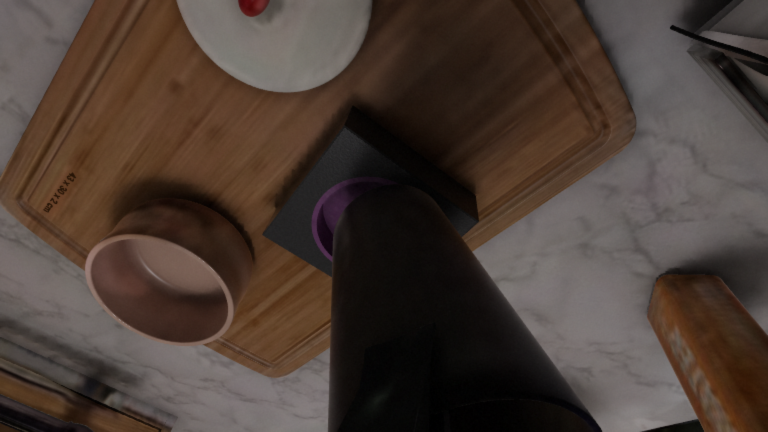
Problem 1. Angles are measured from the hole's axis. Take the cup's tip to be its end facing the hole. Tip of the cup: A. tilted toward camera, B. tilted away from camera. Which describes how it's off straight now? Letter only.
B

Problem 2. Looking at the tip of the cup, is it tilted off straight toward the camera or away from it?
Away

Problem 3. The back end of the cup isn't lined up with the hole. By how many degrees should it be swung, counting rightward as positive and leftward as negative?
-12°

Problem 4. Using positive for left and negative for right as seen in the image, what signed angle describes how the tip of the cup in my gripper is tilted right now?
12°

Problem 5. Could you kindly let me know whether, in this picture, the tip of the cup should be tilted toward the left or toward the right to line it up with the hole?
The tip should be tilted toward the right.

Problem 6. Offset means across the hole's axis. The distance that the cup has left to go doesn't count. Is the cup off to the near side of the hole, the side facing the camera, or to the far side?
near

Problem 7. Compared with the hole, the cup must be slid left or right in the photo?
Left
